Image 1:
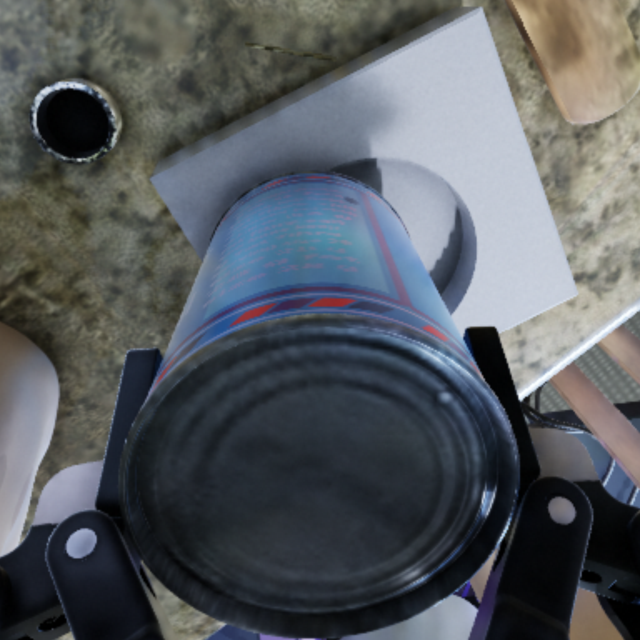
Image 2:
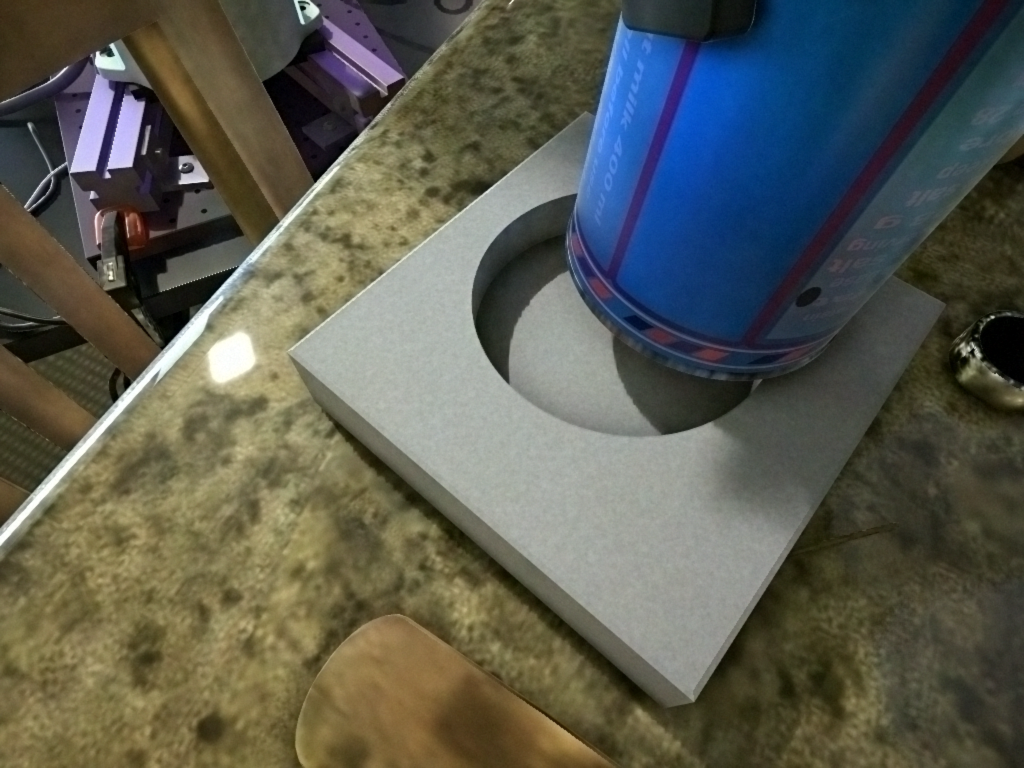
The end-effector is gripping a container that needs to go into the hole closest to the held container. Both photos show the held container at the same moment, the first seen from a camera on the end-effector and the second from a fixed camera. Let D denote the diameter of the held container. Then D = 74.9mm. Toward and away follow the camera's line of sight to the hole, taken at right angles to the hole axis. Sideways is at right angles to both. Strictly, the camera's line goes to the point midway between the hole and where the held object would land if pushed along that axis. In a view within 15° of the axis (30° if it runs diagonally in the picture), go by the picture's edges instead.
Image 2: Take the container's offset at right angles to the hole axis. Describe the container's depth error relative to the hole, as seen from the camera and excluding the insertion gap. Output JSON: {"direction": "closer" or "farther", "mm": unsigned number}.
{"direction": "farther", "mm": 17}
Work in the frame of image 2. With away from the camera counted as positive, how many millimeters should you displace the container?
-17 mm
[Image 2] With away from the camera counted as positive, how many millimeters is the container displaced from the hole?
17 mm
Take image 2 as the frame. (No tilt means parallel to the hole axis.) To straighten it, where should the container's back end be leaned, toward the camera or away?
It should be leaned toward the camera.
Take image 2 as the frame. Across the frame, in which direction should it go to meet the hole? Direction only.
left
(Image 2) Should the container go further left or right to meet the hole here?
left
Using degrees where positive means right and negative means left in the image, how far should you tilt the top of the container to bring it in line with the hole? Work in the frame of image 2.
-4°
